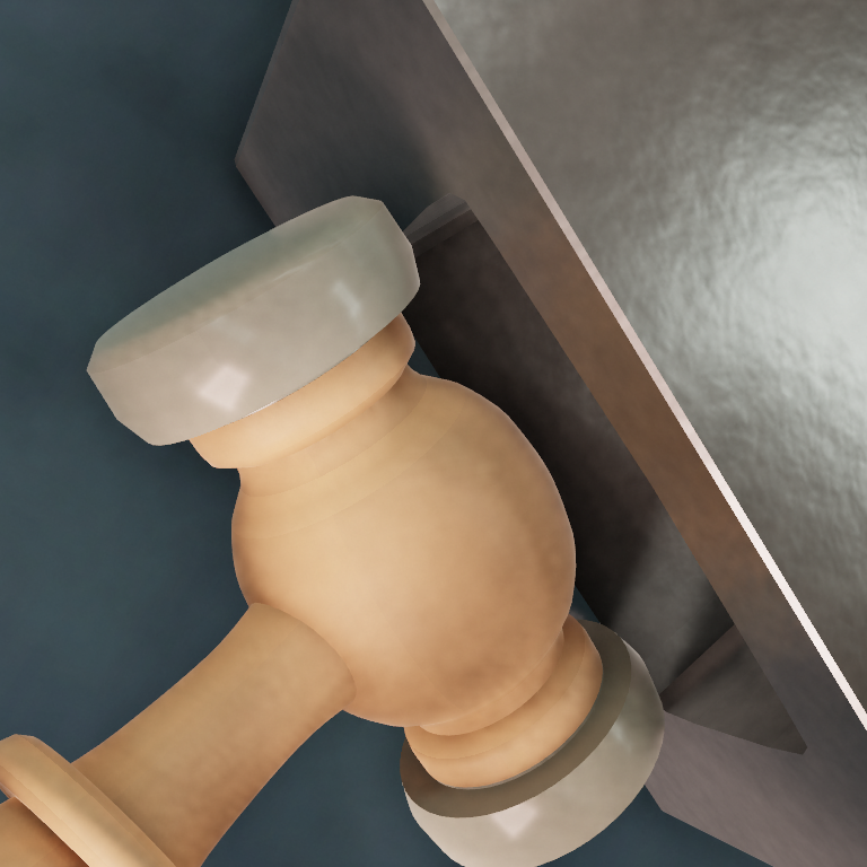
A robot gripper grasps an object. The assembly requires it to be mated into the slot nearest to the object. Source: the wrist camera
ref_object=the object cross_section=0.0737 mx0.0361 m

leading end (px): (503, 451)
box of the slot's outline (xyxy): [366, 175, 825, 766]
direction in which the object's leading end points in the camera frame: [0.58, -0.58, 0.57]
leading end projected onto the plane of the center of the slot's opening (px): (522, 437)

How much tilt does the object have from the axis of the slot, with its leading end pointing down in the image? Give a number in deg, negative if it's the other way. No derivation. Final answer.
-8

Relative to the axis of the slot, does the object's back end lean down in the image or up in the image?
down

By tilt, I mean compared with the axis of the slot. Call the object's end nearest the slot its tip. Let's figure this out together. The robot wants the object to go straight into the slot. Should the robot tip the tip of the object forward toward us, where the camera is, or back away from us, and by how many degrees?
Forward toward us, 12 degrees.

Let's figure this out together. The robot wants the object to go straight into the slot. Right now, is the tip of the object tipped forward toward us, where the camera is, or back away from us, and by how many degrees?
Back away from us, 12 degrees.

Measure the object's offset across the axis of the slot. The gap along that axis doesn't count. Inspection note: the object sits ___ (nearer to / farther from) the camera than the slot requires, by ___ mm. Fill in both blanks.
Farther from, 2.9 mm

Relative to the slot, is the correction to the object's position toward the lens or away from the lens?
Toward the lens

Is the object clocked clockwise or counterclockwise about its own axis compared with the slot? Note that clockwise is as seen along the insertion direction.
clockwise

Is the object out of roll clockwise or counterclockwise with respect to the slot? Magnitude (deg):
clockwise, 14°
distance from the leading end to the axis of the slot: 9.9 mm
